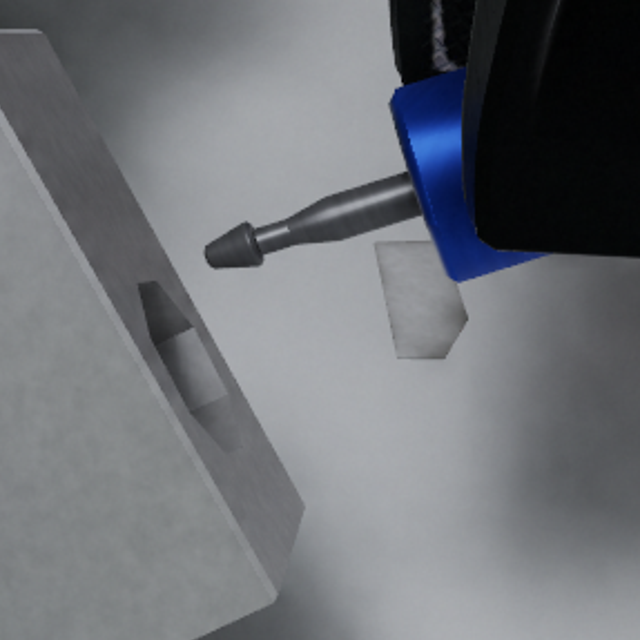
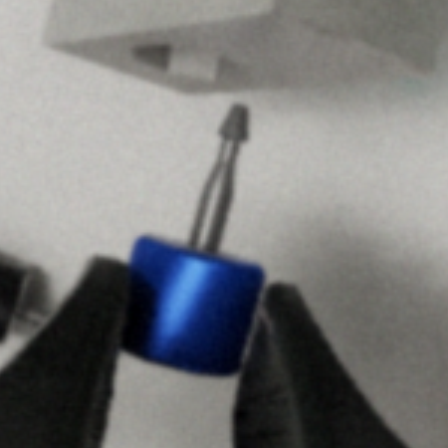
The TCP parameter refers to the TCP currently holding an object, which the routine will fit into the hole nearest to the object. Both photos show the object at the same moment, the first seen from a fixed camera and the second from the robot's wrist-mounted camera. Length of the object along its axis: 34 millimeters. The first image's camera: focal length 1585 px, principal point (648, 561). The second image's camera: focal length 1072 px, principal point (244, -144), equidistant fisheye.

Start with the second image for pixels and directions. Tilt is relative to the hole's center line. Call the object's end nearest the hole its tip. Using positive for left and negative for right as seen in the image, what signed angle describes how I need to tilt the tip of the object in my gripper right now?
4°

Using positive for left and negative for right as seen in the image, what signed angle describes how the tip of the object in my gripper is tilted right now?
-4°

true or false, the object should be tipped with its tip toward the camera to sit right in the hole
false

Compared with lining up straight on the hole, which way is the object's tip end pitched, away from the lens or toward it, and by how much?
Toward the lens, 6°

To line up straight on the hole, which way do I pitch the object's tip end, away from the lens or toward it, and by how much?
Away from the lens, 6°

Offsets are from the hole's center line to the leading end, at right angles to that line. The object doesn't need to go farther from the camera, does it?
Yes, it does.

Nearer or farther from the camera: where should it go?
farther

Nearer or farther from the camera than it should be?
nearer

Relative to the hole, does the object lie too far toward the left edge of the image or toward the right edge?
It lies too far toward the right edge.

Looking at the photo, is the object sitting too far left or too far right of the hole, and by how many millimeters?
Too far right, 7 mm
